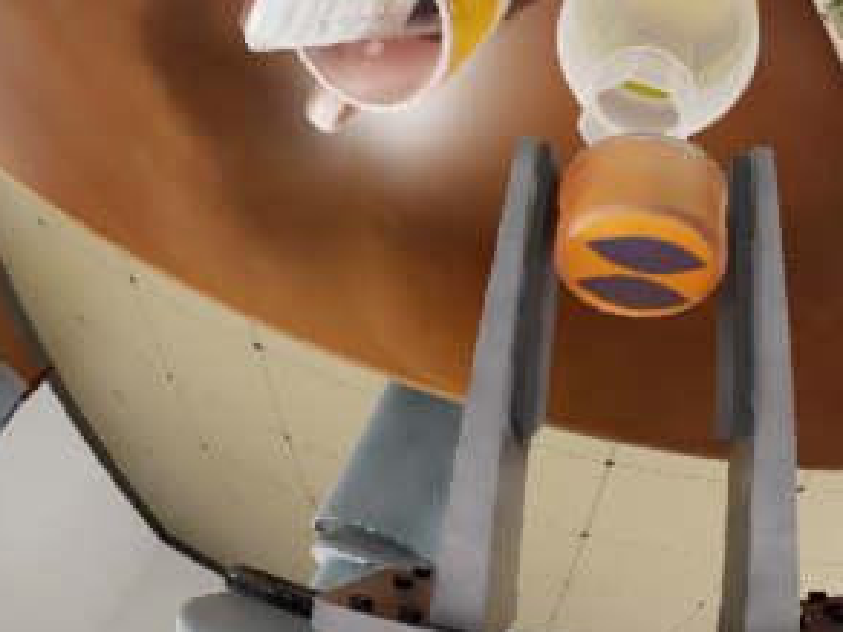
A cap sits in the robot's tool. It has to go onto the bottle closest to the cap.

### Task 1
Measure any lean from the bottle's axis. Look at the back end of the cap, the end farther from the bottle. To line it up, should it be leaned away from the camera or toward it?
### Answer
Toward it
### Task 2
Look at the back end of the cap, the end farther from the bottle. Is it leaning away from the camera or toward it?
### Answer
Away
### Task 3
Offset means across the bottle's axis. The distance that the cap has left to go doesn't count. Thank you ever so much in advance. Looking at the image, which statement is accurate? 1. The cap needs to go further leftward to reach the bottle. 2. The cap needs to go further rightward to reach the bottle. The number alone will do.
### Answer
1
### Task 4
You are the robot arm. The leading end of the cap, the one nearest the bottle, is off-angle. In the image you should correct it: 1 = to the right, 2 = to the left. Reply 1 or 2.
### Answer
1
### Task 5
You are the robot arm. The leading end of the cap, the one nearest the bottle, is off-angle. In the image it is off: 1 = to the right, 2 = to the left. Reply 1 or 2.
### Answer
2
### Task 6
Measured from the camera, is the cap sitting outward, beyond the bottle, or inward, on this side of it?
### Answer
Inward
